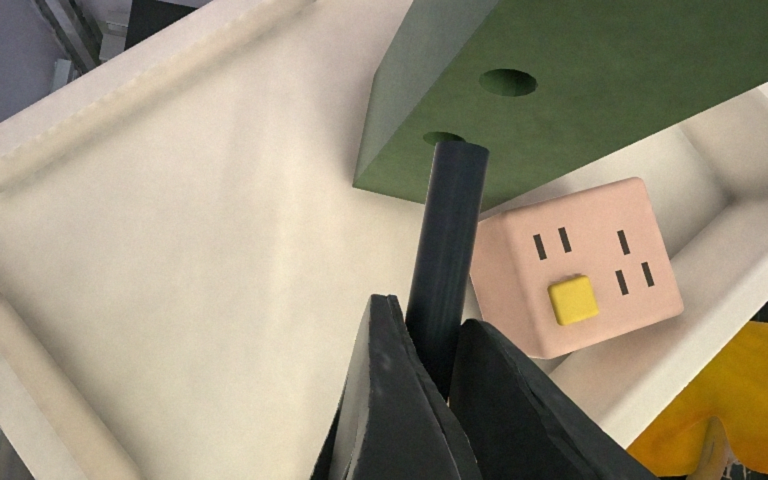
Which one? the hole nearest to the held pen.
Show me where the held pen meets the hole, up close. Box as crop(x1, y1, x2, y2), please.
crop(320, 0, 710, 390)
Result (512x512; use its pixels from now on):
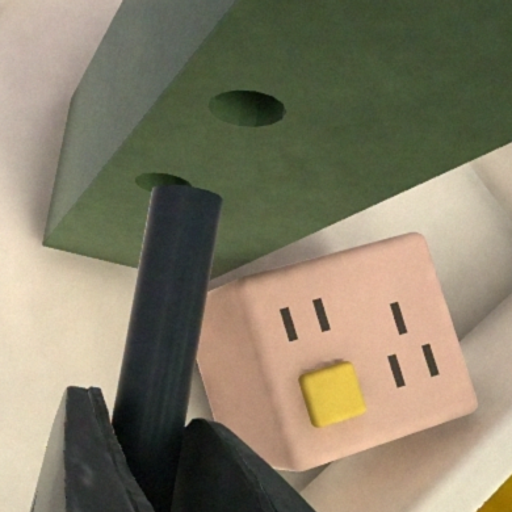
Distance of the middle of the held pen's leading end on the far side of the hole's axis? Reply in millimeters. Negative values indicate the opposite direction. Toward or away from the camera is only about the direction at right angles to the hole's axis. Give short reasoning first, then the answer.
Leading end at (187, 195), hole at (246, 109)
Gap along the axis ≈ 17.1 mm
Pushed straight in, it lands at (205, 82)
Its miss has a component of 22.2 px nearer to the camera
Scale that way ≈ 3.33 px/mm
Offset = 22.2 / 3.33 = 6.7 mm
=> -6.7
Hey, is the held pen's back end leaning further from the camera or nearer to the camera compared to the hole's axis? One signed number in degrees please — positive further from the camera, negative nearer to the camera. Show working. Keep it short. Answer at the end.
If it were straight, the held pen would be seen about 70° from end-on
It's seen about 76° from end-on
Its back end leans 76 - 70 = 6° further from the camera, so its leading end points nearer to the camera
=> 6
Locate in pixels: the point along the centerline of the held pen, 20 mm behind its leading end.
(162, 337)
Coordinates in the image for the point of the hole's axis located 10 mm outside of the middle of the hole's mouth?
(237, 171)
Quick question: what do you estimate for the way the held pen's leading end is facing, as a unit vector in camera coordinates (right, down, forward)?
[0.18, -0.98, 0.06]
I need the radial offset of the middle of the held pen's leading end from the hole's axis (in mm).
9.3 mm
